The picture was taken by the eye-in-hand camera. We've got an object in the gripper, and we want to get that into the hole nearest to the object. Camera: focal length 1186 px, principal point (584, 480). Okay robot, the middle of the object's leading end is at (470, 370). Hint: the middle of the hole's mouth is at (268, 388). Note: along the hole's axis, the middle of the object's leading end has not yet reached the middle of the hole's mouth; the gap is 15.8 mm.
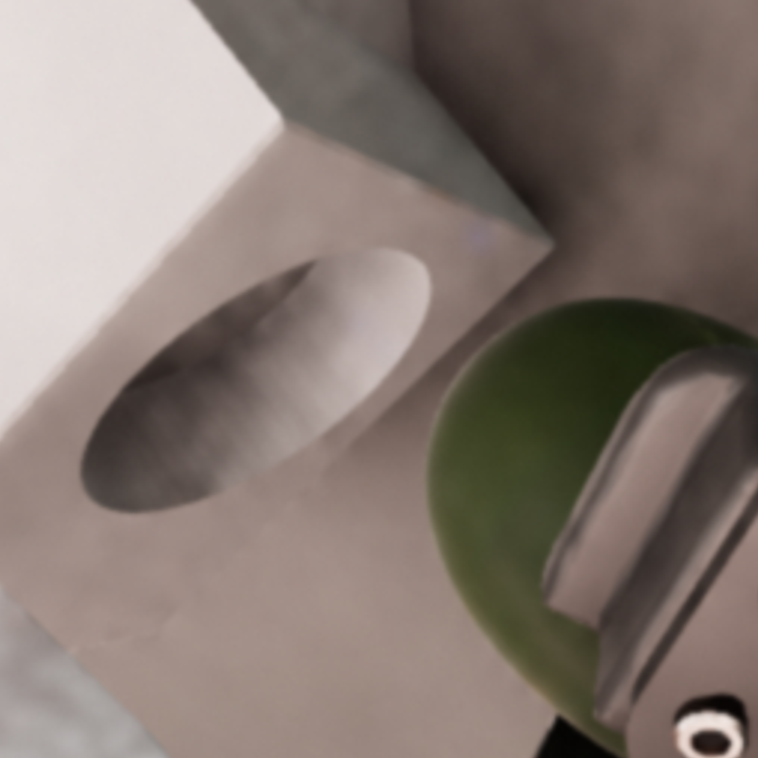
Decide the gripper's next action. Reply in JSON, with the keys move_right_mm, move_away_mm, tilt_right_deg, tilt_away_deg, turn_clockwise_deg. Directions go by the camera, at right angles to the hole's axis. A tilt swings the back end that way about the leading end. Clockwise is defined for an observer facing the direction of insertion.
{"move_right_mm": -27.2, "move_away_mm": -5.1, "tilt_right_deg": -12, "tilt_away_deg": -1, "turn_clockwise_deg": 0}
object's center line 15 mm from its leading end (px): (541, 427)
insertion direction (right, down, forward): [-0.61, -0.77, 0.19]
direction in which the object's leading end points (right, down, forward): [-0.77, -0.62, 0.15]
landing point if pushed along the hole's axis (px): (413, 297)
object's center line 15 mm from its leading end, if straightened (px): (526, 441)
